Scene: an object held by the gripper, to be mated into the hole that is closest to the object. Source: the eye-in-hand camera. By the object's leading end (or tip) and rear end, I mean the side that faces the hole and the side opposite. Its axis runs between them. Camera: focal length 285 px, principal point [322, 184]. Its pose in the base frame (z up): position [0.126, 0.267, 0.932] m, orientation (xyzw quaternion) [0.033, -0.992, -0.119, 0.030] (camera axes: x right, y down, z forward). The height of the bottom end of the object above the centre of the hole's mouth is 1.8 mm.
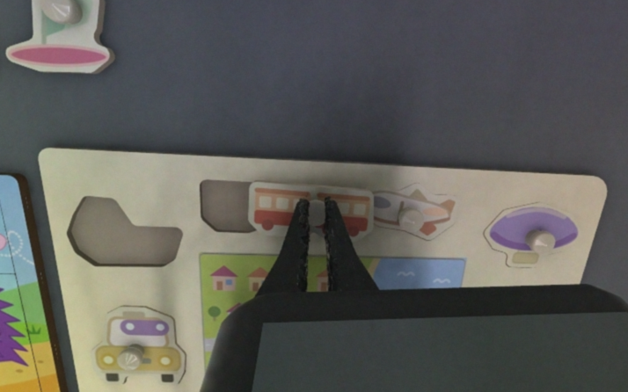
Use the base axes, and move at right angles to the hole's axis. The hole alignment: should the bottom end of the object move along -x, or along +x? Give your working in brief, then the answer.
Move right ≈ -24.5 mm, along [-0.99, 0.15, 0.00]
Move to the far side ≈ 4.8 mm, along [0.15, 0.99, 0.00]
x: -24.5 × -0.99 + 4.8 × 0.15 = 25.0 mm
Final answer: +x

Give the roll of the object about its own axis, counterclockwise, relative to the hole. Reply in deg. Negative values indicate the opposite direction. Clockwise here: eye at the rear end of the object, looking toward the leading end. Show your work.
Across its leading end, its midline runs from [250, 205] to [373, 215]
Matched to the hole, that would run from [250, 207] to [373, 213]
So it's rolled about 1° clockwise
Final answer: -1

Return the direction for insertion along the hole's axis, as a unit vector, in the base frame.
[0.00, 0.00, -1.00]

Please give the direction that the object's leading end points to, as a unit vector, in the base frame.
[0.00, 0.01, -1.00]

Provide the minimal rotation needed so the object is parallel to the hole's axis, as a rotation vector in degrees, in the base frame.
[-1, 0, 0]
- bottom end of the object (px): [312, 210]
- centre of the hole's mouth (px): [263, 208]
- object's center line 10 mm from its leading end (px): [312, 217]
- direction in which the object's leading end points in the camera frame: [-0.05, -0.22, 0.97]
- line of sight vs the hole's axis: 21 deg
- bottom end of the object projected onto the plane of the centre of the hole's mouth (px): [312, 209]
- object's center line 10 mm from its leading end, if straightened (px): [312, 217]
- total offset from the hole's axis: 24.9 mm
